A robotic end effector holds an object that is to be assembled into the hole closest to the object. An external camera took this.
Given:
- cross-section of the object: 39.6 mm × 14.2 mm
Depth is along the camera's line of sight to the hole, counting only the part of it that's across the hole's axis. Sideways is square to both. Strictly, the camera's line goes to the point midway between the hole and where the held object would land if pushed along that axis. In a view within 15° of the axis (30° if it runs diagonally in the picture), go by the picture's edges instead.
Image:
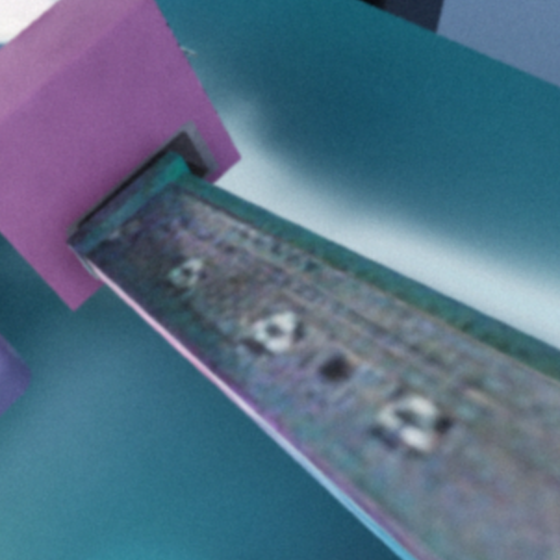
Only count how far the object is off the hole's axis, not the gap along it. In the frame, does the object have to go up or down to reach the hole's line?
It has to go up in the frame.
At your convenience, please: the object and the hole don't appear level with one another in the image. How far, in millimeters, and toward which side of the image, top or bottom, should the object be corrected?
Toward the top, 6 mm
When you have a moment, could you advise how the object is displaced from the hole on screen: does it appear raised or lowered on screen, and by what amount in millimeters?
Lowered, 6 mm
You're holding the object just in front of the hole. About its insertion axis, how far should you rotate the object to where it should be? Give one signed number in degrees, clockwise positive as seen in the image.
-2°
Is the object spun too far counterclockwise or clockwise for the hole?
Clockwise
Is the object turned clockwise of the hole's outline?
Yes.
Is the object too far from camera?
No
